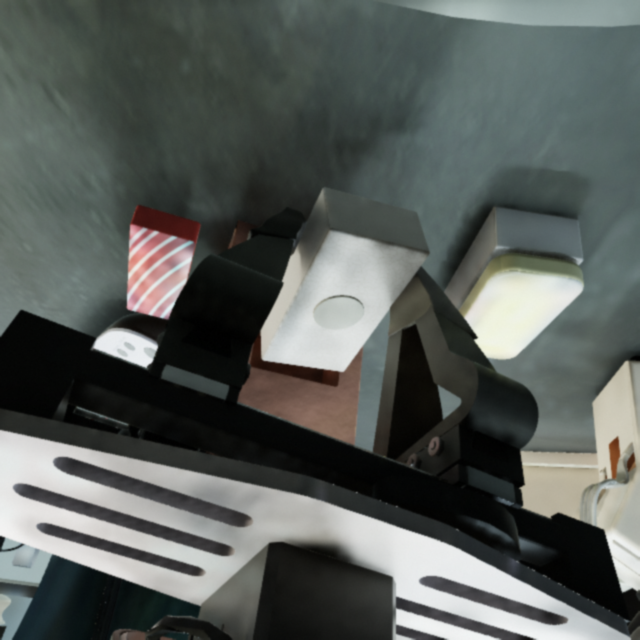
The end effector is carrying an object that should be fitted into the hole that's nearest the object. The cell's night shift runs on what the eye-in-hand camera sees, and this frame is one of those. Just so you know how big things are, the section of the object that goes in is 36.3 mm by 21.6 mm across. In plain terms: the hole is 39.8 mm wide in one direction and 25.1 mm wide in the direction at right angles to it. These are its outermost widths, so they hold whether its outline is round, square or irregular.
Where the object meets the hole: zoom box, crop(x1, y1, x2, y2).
crop(150, 140, 470, 460)
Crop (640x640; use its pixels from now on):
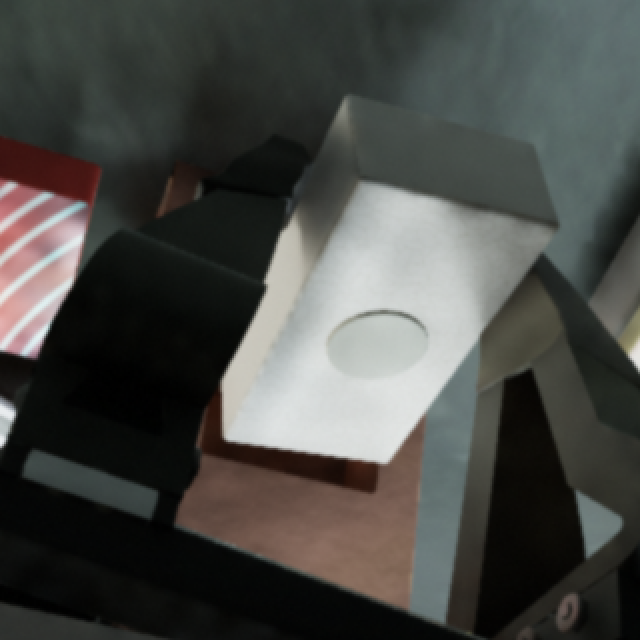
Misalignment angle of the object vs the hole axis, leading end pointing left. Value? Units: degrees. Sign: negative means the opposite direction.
3
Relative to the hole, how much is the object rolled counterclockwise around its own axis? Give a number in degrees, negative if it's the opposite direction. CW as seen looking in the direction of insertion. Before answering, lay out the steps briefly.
Across its leading end, its midline runs from x=220, y=399 to x=382, y=424
Matched to the hole, that would run from x=220, y=390 to x=382, y=433
So it's rolled about 7° counterclockwise
Answer: 7
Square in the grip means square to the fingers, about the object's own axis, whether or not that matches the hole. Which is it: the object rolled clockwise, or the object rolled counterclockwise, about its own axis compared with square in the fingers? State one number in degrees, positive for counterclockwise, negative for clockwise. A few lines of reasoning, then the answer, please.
Across its leading end, its midline runs from x=220, y=399 to x=382, y=424
Square in the fingers, that would run from x=222, y=384 to x=382, y=439
So it's rolled about 13° counterclockwise
Answer: 13
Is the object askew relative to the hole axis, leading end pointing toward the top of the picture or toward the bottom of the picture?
down
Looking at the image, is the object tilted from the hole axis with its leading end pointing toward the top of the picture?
no
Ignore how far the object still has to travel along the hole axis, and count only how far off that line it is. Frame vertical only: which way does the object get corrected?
Toward the top
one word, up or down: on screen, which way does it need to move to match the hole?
up
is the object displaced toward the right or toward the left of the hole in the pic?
toward the left
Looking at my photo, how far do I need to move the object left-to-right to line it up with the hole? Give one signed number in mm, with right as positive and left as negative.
+1.4 mm
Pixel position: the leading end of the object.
x=303, y=412
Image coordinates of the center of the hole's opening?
x=297, y=421
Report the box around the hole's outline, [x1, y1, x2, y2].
[198, 347, 386, 494]
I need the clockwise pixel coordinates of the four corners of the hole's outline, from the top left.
x=218, y=347, x=386, y=392, x=375, y=494, x=198, y=452
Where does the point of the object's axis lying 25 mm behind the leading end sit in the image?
x=347, y=338
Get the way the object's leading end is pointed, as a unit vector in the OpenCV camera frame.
[-0.37, 0.61, 0.70]
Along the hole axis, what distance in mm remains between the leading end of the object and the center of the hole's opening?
9.1 mm
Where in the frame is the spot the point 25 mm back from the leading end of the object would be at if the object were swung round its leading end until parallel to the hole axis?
x=342, y=364
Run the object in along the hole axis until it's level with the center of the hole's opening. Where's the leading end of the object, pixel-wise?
x=290, y=427
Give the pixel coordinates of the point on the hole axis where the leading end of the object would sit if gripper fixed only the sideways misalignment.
x=309, y=405
